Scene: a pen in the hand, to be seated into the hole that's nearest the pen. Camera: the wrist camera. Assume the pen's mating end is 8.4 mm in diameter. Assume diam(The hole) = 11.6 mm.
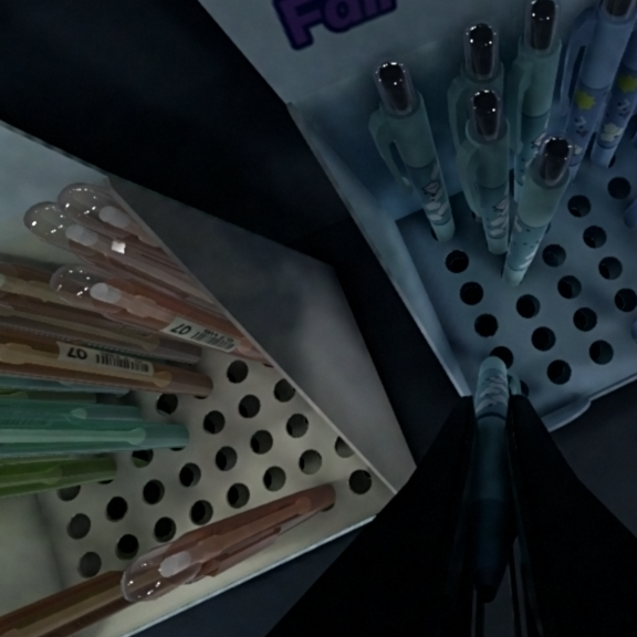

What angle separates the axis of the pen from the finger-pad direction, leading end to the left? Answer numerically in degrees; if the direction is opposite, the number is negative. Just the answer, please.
-1
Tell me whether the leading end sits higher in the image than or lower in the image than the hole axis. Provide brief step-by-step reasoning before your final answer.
Leading end at (493, 363), hole at (501, 358)
Gap along the axis ≈ 2.2 mm
Pushed straight in, it lands at (493, 363)
Its miss has a component of 4.8 px toward the bottom of the picture
Scale that way ≈ 2.15 px/mm
Offset = 4.8 / 2.15 = 2.2 mm
Answer: Lower
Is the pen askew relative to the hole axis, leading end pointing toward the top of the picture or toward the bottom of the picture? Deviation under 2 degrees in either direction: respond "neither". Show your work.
Leading end at (493, 363)
50 mm back along its center line: (492, 392)
If it were straight, that would be at (491, 375)
The difference has a component of 16.8 px toward the bottom of the picture
At about 2.97 px/mm, that's 16.8 / 2.97 = 5.7 mm
Its back end leans asin(5.7 / 50) = 7° that way, so its leading end points toward the top of the picture
Answer: Up
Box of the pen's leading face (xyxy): [484, 354, 502, 372]
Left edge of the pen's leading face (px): (484, 363)
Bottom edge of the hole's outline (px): (501, 371)
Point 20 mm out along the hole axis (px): (501, 362)
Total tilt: 7 degrees
